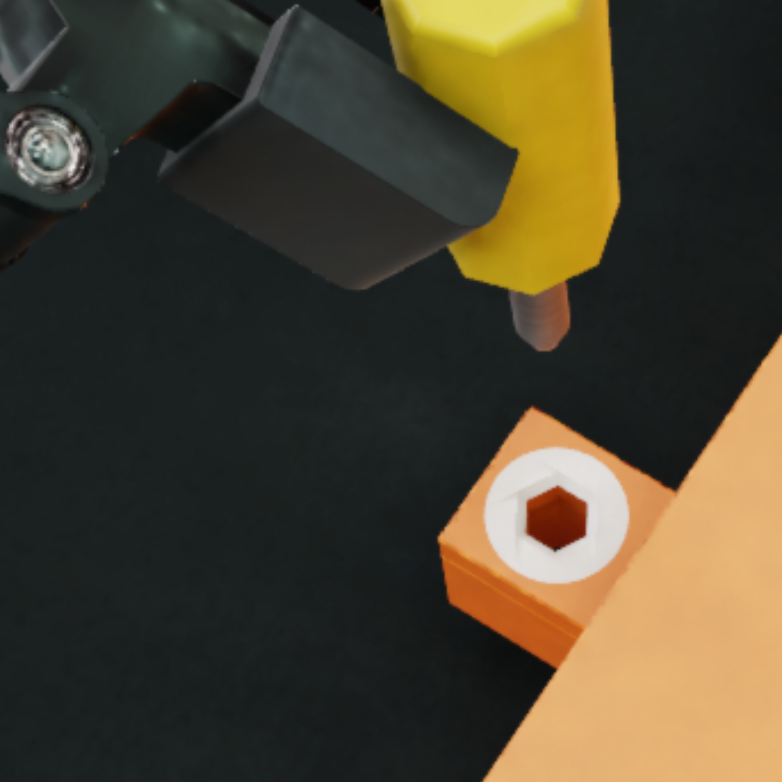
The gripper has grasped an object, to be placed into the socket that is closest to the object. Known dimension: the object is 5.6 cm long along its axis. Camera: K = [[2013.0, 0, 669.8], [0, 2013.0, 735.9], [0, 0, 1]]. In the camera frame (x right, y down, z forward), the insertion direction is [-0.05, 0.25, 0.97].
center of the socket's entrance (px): (556, 514)
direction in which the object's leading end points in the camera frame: [0.01, 0.27, 0.96]
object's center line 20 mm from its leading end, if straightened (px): (543, 234)
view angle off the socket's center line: 20°
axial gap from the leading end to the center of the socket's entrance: 27.7 mm
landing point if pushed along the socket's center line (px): (546, 455)
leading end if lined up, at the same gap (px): (556, 407)
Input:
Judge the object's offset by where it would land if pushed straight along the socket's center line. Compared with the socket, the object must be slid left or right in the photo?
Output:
Right
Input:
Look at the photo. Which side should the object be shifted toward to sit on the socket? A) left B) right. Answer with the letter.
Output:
B
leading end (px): (545, 340)
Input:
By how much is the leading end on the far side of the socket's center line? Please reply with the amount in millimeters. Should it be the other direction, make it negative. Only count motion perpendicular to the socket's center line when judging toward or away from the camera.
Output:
6.6
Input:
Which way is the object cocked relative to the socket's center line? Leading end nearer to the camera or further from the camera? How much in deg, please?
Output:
1° nearer
